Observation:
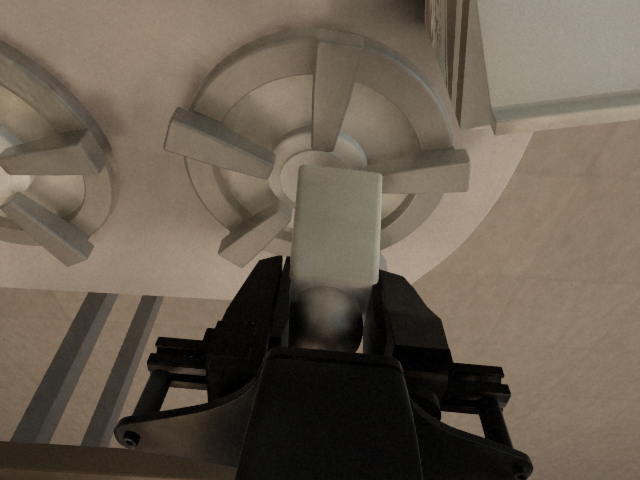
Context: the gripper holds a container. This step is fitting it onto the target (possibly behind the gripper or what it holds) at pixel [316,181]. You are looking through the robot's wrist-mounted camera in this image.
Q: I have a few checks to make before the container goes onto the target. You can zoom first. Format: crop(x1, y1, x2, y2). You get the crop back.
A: crop(140, 50, 480, 390)
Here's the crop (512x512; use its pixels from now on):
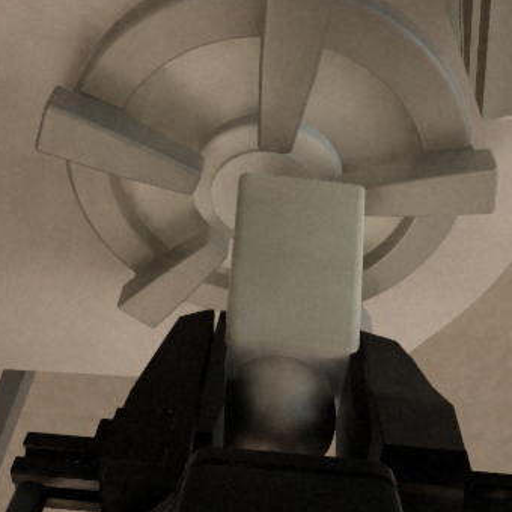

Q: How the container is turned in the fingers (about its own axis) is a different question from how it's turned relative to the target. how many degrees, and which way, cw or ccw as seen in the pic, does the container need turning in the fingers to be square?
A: 2° ccw

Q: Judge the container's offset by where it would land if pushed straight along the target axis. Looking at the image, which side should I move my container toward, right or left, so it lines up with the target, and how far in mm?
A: Left, 9.7 mm

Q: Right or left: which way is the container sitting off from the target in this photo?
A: right

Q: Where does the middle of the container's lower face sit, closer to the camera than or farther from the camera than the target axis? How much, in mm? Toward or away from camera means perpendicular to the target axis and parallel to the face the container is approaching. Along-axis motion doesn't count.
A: Closer, 7.4 mm

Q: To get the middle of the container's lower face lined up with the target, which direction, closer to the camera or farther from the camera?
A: Farther

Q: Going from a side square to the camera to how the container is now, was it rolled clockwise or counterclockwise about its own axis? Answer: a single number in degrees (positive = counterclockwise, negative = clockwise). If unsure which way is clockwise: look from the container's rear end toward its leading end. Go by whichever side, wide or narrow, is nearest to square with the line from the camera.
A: -4

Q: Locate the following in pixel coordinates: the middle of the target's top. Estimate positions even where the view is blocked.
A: (265, 198)

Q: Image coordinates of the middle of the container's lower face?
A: (295, 225)

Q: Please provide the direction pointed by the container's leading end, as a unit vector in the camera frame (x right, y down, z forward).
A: [0.07, -0.72, 0.69]

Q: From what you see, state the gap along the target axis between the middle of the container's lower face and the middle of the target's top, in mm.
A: 21.1 mm

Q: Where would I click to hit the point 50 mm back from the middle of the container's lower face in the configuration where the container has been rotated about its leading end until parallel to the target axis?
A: (291, 363)

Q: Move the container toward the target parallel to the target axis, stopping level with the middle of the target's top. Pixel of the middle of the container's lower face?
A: (297, 181)
